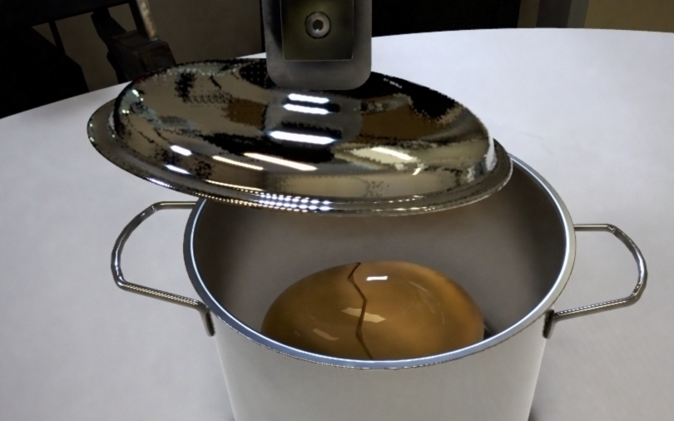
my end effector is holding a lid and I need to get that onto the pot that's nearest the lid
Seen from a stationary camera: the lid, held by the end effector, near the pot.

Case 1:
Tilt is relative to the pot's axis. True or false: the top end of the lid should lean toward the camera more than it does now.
True

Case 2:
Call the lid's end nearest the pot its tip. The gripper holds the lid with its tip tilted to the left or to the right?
The tip is tilted to the left.

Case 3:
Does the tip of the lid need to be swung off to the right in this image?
Yes.

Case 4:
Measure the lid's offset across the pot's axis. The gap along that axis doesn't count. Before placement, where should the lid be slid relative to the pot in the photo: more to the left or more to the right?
It should be slid more to the right.

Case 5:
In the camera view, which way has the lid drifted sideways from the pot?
To the left

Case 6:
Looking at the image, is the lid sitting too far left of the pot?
Yes

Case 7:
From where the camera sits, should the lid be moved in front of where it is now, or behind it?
in front

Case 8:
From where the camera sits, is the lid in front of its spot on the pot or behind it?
behind
